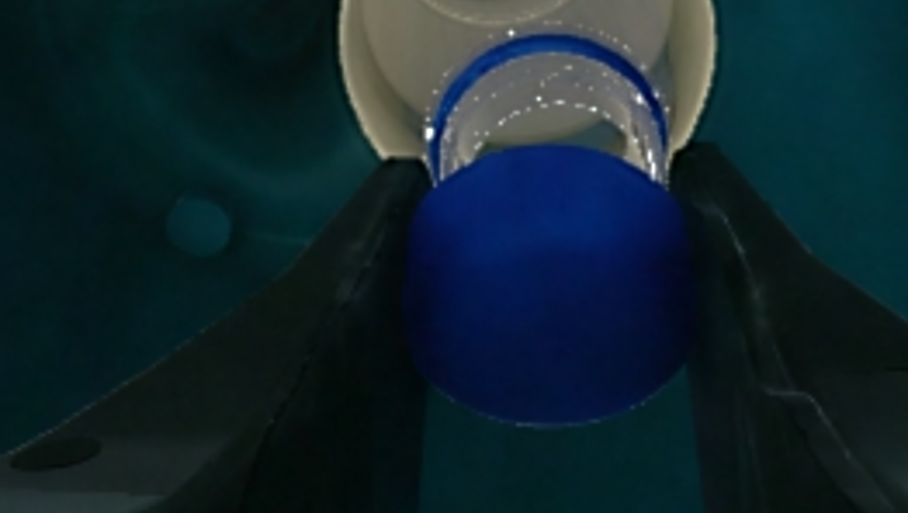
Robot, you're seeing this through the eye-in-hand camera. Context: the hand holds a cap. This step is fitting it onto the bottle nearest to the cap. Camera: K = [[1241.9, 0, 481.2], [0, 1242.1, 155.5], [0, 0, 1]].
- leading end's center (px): (547, 252)
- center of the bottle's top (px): (557, 192)
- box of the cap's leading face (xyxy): [407, 142, 689, 347]
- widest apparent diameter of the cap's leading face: 282 px
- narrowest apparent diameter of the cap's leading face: 204 px
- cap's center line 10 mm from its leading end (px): (549, 320)
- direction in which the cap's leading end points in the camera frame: [0.02, -0.63, 0.77]
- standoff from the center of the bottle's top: 14.7 mm
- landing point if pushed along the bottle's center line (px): (538, 197)
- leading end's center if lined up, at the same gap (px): (568, 247)
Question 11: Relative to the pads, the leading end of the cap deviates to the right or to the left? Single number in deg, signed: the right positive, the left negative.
-1
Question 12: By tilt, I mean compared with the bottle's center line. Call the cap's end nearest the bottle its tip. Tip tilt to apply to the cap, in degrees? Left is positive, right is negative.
+6°
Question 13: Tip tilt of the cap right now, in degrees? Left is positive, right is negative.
-6°
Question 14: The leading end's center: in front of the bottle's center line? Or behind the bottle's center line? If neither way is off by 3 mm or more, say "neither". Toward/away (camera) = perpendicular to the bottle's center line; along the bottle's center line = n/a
neither
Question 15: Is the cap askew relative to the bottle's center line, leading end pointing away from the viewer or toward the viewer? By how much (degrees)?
16 degrees toward
